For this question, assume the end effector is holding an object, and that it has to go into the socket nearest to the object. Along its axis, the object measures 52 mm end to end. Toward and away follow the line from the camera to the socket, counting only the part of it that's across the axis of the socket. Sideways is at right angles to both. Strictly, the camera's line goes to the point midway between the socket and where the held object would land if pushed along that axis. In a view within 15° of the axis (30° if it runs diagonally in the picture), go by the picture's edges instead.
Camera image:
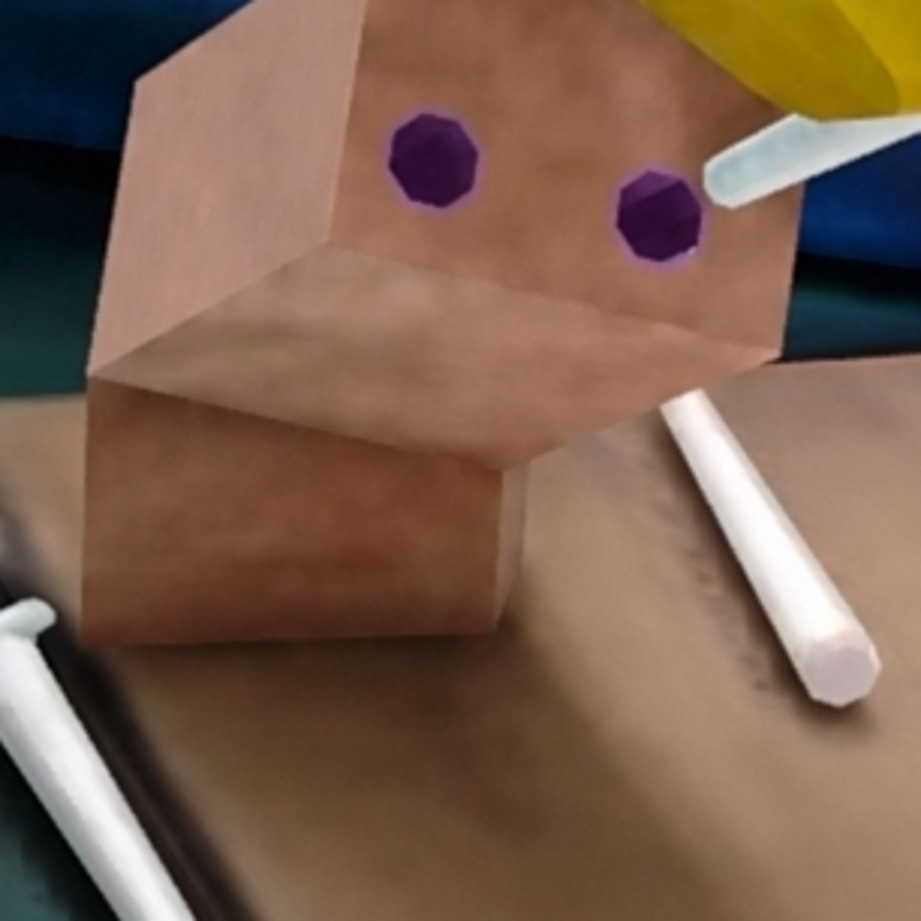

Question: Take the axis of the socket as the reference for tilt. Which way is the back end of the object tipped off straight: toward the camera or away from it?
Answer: The back end is tipped away from the camera.
